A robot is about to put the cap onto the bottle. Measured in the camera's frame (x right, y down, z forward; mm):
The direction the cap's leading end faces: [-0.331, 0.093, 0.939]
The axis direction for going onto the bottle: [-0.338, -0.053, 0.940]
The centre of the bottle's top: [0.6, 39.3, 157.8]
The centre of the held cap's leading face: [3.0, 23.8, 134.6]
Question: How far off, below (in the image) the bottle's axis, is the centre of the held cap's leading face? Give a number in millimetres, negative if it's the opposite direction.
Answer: -17
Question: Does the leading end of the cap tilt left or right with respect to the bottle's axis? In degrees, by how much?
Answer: 0 degrees
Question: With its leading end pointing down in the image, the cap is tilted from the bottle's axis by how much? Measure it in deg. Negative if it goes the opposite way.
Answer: 8
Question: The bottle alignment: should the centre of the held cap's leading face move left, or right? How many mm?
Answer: Right, 5 mm
